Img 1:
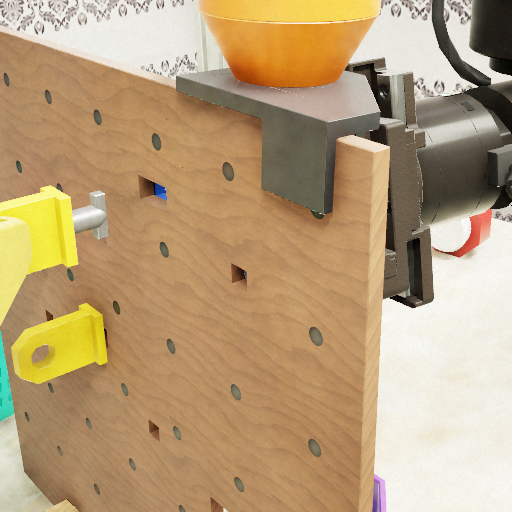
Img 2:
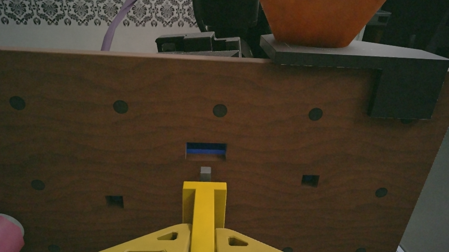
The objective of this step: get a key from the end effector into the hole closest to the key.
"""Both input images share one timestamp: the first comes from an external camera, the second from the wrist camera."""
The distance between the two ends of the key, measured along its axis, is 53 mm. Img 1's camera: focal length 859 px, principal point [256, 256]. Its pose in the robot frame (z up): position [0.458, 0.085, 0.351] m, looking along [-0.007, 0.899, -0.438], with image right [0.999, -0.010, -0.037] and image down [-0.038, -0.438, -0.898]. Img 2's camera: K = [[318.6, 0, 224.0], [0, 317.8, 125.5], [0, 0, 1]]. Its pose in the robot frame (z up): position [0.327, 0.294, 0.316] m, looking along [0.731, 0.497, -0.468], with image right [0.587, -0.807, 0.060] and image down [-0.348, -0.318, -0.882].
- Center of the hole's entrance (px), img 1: [152, 193]
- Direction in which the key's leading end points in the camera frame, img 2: [-0.03, -0.45, 0.89]
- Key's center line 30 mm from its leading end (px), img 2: [202, 244]
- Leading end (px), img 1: [104, 213]
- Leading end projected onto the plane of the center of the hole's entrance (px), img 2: [205, 156]
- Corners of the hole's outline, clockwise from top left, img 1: [138, 175], [166, 188], [167, 212], [140, 198]
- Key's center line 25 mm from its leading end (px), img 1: [36, 232]
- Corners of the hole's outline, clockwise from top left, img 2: [185, 142], [227, 143], [225, 161], [185, 159]
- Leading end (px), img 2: [205, 183]
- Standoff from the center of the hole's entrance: 19.5 mm
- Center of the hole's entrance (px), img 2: [206, 151]
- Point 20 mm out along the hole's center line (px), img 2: [205, 179]

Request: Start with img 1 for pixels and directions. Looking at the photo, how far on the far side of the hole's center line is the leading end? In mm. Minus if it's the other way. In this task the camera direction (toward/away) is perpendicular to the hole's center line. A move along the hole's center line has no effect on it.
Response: 1.1

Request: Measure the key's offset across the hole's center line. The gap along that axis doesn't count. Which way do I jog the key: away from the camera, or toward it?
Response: toward
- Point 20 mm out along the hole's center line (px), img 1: [102, 207]
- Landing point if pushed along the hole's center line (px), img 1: [153, 199]
